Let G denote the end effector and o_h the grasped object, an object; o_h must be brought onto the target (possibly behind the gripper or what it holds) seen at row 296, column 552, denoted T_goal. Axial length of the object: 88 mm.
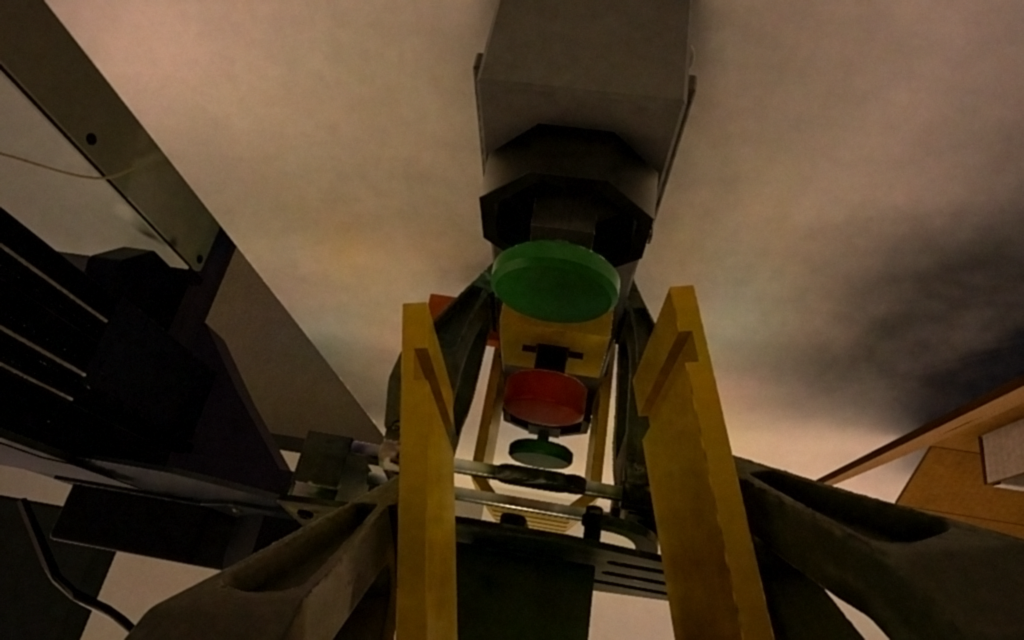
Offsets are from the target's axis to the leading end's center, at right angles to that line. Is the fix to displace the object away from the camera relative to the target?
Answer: Yes
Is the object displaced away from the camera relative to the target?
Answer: No
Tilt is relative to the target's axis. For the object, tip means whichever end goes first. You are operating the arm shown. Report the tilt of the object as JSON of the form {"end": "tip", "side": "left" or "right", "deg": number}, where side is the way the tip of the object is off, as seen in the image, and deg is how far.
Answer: {"end": "tip", "side": "left", "deg": 13}
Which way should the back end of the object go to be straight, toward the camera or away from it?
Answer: Away from the camera, by 2°.
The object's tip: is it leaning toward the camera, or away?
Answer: away
